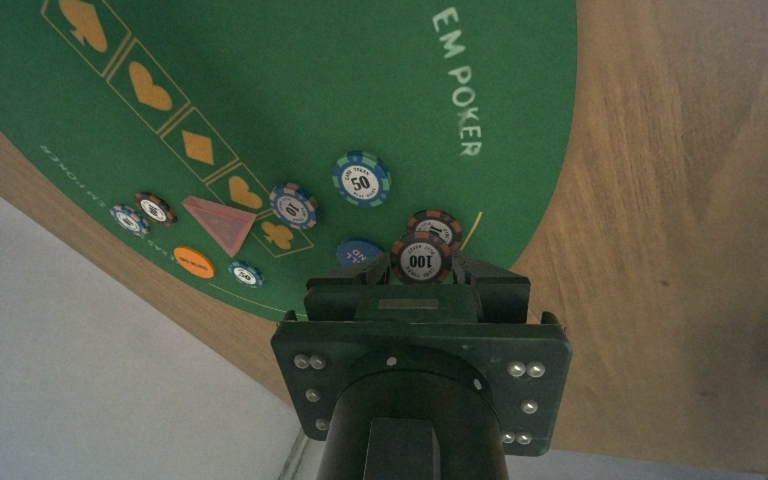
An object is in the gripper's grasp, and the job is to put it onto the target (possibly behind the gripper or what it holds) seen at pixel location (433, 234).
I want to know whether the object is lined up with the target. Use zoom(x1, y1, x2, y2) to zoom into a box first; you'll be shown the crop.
zoom(360, 200, 490, 330)
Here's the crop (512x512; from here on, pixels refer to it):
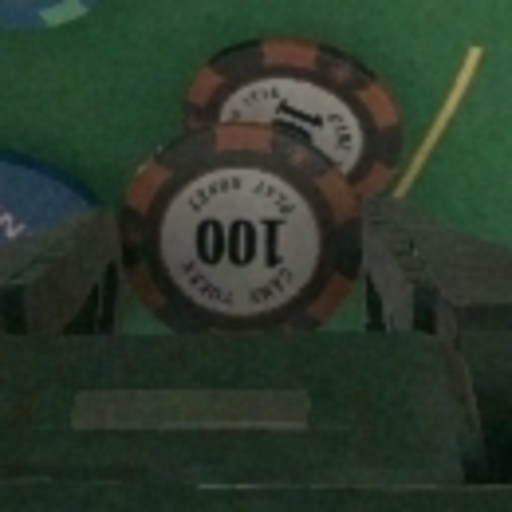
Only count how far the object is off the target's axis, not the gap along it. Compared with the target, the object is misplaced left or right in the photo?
Left
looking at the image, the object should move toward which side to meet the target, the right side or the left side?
the right side
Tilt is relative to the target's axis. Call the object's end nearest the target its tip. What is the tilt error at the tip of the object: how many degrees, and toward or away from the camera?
26° away from the camera
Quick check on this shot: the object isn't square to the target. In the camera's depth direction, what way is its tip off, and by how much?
Away from the camera, 26°
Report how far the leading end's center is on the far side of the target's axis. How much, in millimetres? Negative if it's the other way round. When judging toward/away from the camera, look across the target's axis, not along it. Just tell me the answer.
0.7
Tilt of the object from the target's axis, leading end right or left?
Left
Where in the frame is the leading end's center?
[239, 235]
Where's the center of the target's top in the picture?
[289, 135]
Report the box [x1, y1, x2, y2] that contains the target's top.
[181, 45, 403, 214]
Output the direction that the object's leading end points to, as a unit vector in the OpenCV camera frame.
[0.14, -0.30, 0.94]
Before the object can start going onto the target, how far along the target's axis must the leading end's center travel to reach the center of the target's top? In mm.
26.1 mm
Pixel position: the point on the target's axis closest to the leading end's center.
[258, 238]
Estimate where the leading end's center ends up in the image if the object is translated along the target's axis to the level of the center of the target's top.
[271, 133]
